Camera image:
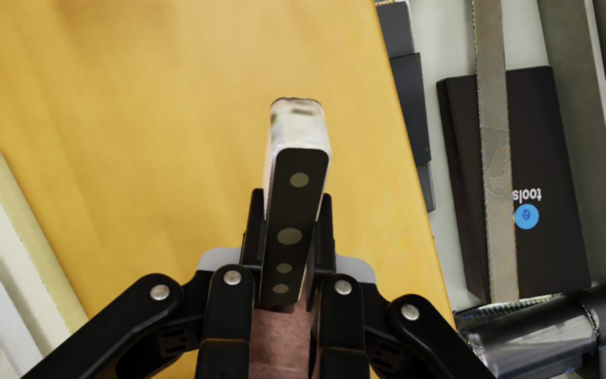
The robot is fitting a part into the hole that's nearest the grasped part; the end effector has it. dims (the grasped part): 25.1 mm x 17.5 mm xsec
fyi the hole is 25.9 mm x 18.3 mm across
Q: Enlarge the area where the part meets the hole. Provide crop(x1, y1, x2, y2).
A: crop(110, 49, 440, 379)
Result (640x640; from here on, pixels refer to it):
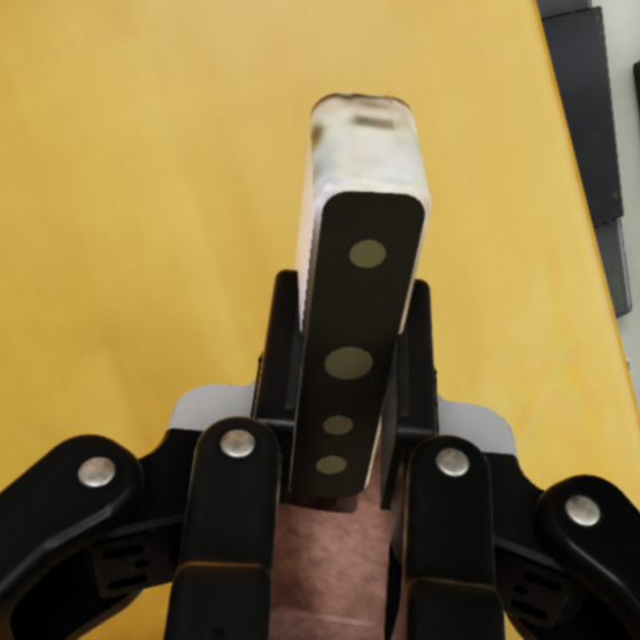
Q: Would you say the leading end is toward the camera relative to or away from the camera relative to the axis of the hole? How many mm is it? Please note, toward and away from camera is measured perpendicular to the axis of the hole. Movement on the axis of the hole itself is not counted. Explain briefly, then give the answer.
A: Leading end at (322, 450), hole at (318, 463)
Gap along the axis ≈ 6.7 mm
Pushed straight in, it lands at (316, 471)
Its miss has a component of 8.4 px toward the camera
Scale that way ≈ 3.37 px/mm
Offset = 8.4 / 3.37 = 2.5 mm
Final answer: 2.5 mm toward
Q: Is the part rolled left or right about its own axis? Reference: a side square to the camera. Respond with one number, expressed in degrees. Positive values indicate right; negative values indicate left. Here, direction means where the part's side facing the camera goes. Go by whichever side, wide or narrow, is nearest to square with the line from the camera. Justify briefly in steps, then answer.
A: Across its leading end, its midline runs from (288, 450) to (355, 450)
Square to the camera, that would run from (288, 445) to (355, 455)
So it's rolled about 10° right
Final answer: +10
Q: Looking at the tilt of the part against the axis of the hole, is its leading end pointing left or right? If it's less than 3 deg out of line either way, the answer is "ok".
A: right
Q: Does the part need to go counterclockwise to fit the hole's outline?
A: No
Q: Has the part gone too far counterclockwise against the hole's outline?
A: Yes
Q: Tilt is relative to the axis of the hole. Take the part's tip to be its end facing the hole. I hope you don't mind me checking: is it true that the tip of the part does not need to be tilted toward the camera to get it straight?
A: No
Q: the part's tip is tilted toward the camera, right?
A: no
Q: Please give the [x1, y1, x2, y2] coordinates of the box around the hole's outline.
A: [271, 415, 359, 516]
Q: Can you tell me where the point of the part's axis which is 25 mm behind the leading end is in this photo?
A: (334, 375)
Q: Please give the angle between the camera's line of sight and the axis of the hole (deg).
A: 44
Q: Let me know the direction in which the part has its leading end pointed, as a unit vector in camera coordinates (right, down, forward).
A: [-0.13, 0.73, 0.67]
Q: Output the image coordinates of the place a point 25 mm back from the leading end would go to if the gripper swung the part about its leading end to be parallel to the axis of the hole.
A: (347, 363)
